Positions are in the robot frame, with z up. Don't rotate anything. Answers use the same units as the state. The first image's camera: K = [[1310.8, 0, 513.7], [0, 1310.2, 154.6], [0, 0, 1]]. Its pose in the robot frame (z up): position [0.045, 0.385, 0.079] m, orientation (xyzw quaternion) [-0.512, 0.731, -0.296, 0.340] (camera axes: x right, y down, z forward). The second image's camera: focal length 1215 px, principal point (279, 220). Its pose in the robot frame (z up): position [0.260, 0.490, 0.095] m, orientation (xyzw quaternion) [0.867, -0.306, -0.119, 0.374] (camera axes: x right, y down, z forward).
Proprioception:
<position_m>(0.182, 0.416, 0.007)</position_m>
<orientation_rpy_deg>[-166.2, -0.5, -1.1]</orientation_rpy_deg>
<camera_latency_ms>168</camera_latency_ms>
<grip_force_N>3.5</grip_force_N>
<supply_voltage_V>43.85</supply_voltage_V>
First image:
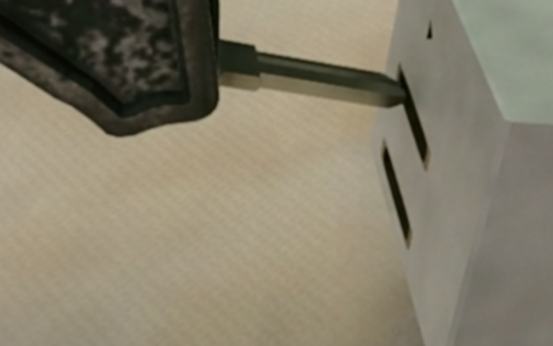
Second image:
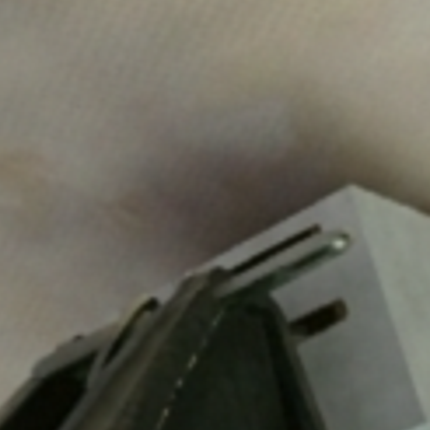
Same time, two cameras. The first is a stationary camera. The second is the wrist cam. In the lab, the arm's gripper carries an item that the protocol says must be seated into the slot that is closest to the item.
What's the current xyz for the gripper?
(0.182, 0.416, 0.007)
